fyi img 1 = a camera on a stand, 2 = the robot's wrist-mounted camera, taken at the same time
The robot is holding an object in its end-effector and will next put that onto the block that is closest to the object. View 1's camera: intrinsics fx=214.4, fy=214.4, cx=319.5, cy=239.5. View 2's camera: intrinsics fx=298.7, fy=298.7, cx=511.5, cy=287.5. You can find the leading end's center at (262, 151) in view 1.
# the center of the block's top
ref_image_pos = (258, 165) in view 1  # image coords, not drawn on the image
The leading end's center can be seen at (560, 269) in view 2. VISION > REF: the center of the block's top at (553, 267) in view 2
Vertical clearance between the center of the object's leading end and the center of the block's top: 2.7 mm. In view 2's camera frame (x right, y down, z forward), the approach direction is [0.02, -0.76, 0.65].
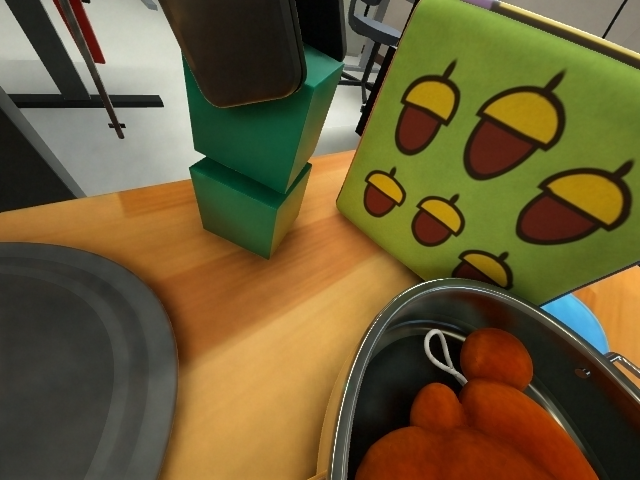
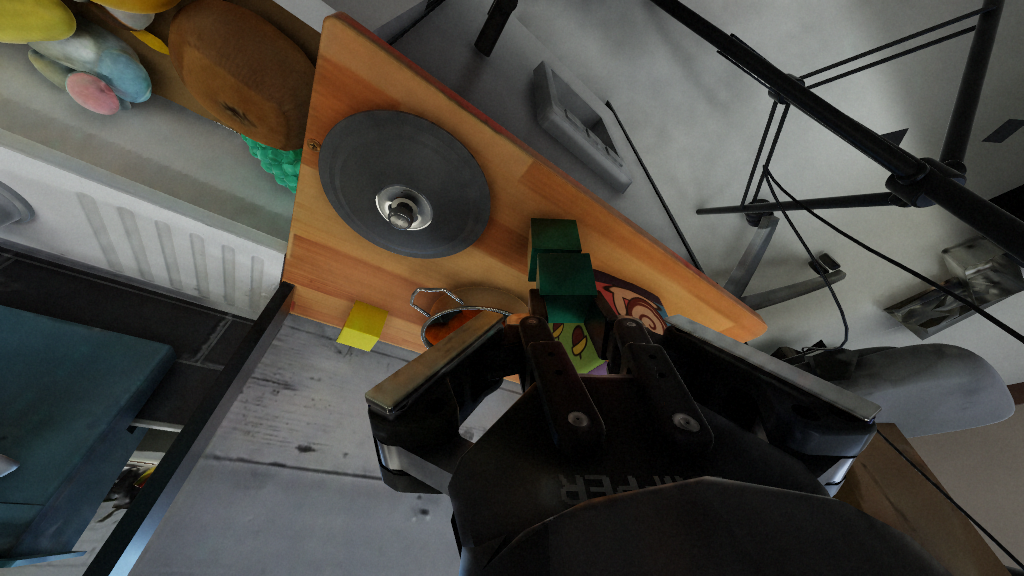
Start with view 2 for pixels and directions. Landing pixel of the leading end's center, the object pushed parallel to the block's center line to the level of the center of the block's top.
(560, 266)

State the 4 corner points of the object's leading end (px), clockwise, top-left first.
(537, 253), (589, 252), (581, 283), (535, 283)

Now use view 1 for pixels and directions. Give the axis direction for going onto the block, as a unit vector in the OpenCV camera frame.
[-0.27, 0.59, 0.77]

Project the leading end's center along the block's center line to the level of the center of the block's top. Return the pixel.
(262, 158)

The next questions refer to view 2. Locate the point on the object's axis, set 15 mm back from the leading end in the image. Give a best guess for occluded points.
(563, 289)

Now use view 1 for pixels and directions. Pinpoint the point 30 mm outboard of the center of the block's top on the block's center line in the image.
(264, 54)

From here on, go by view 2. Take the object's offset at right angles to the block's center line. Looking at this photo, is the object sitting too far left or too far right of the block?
It's sitting too far right.

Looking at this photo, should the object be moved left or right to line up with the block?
It should be moved left.

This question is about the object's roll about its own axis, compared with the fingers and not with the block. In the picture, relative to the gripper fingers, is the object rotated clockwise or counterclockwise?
It's rotated counterclockwise.

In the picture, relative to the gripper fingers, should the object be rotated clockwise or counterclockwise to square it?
It should be rotated clockwise.

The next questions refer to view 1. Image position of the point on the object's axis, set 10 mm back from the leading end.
(266, 123)

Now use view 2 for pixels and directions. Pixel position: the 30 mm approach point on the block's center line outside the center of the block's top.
(557, 306)

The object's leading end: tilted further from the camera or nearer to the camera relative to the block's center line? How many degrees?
4 degrees nearer

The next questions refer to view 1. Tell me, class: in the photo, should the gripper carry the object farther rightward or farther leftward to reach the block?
It should carry it farther leftward.

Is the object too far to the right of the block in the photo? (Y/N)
Y
